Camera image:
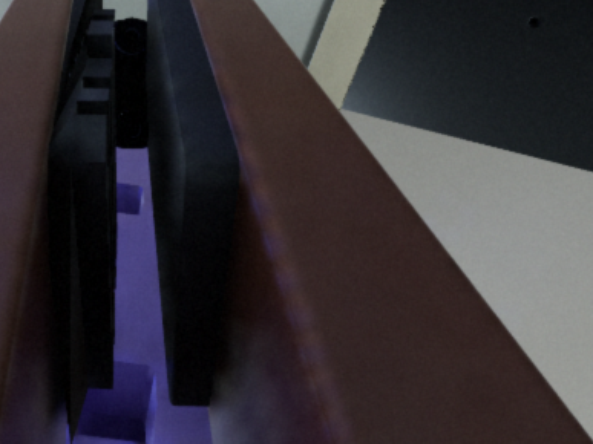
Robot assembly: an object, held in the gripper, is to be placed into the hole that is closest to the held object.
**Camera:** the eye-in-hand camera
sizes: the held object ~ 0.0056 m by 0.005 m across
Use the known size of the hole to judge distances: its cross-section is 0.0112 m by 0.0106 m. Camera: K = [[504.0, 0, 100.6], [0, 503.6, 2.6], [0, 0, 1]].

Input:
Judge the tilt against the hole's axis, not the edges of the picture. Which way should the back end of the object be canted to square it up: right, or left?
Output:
It should be canted right.
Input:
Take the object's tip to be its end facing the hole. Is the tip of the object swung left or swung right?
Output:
It's swung right.
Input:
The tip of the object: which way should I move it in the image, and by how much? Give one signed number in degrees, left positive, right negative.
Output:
10°
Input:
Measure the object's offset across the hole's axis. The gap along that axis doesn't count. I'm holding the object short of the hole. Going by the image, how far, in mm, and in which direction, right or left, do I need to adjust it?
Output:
3.0 mm, right
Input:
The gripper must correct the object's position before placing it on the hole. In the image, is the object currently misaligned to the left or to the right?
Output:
To the left
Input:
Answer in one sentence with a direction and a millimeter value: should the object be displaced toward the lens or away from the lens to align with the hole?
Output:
It should be displaced 5.1 mm toward the lens.
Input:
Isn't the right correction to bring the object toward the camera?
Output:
Yes
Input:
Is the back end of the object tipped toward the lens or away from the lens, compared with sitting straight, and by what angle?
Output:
Away from the lens, 25°
